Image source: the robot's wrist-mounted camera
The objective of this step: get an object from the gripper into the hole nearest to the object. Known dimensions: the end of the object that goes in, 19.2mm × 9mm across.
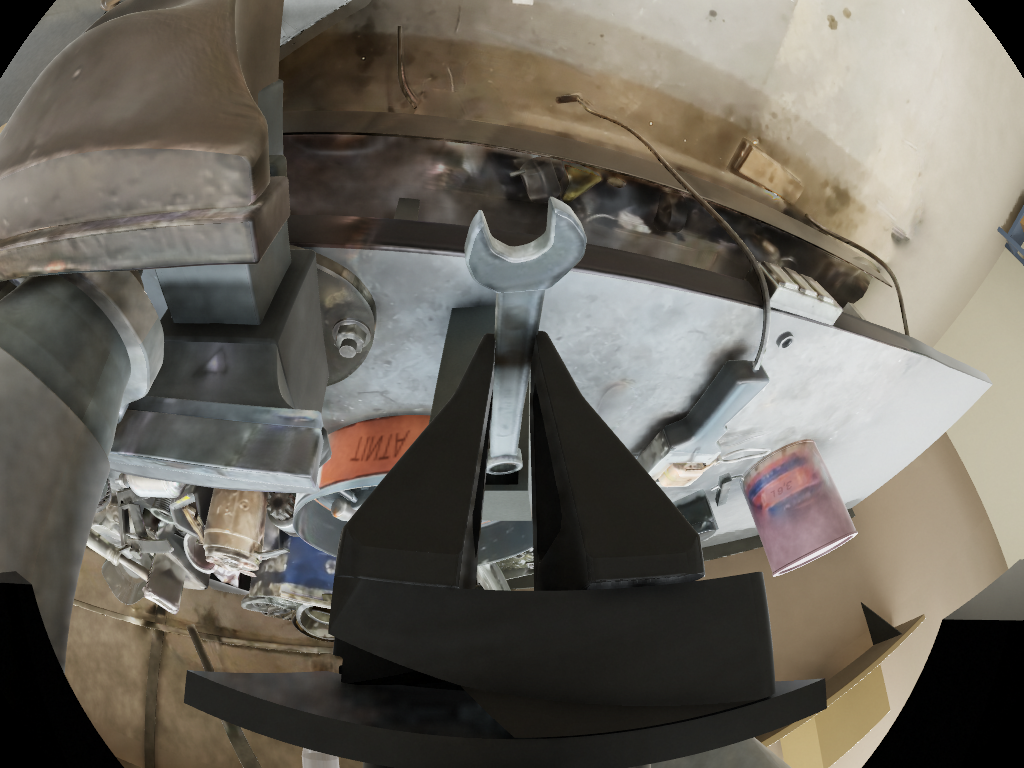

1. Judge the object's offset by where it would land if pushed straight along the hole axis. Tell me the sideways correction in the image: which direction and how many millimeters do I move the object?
Left, 2.9 mm
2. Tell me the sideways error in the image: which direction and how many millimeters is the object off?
Right, 2.9 mm
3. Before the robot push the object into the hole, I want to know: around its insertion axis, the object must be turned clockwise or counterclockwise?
Clockwise
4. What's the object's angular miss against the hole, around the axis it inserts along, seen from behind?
9 degrees counterclockwise
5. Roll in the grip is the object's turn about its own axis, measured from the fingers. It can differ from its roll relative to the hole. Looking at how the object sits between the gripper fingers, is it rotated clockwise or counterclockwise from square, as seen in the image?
Counterclockwise
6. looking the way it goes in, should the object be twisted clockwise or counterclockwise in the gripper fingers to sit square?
clockwise
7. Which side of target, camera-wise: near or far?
Far.
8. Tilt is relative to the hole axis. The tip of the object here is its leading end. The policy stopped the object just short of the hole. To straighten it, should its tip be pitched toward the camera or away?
Its tip should be pitched toward the camera.
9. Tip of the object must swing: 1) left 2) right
2
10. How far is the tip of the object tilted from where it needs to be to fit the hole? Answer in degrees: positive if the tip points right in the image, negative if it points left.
-6°
